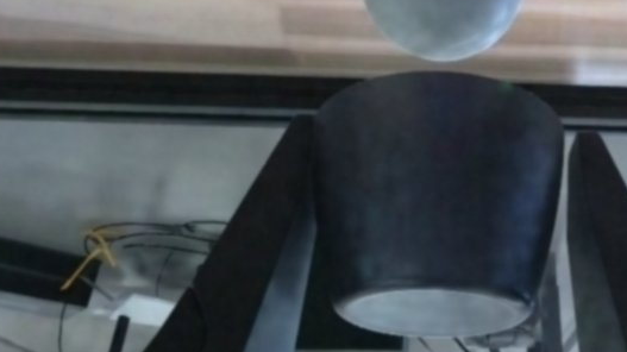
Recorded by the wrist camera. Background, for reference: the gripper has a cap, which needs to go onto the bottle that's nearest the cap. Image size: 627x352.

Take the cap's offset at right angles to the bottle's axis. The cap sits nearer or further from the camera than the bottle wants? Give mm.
Further, 1.6 mm.

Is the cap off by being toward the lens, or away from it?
Away from the lens, 1.6 mm.
